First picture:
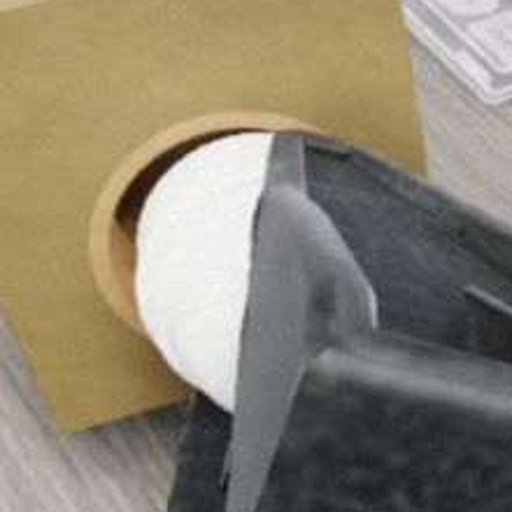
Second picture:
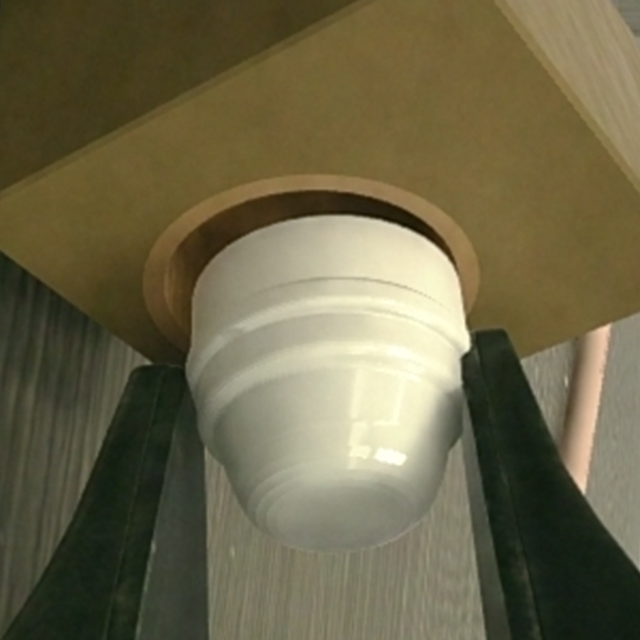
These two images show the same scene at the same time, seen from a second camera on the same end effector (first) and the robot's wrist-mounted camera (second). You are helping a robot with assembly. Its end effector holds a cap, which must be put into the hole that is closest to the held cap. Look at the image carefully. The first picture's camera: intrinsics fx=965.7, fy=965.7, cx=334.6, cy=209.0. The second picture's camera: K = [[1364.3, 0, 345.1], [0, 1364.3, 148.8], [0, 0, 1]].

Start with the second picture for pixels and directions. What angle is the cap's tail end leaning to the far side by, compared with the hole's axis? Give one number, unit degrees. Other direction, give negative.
1

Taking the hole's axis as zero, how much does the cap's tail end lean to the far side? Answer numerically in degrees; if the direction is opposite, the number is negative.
1

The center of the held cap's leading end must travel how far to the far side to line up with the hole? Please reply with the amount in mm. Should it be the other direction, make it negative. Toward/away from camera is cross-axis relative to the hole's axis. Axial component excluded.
-1.9

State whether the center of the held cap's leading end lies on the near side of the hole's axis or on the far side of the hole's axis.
Far side

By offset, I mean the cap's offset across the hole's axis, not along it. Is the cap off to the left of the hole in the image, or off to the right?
It's off to the right.

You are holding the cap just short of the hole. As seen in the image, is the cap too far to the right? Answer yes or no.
Yes

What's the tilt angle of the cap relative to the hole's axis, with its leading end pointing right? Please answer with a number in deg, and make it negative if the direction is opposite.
-1
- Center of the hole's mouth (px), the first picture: (237, 242)
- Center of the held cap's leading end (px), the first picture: (254, 236)
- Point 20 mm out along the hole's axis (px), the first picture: (256, 324)
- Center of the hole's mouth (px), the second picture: (311, 289)
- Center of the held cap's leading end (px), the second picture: (326, 301)
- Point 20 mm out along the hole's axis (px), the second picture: (316, 425)
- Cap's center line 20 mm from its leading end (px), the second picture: (334, 439)
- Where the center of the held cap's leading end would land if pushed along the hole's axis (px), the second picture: (326, 298)
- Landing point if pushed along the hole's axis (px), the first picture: (254, 235)
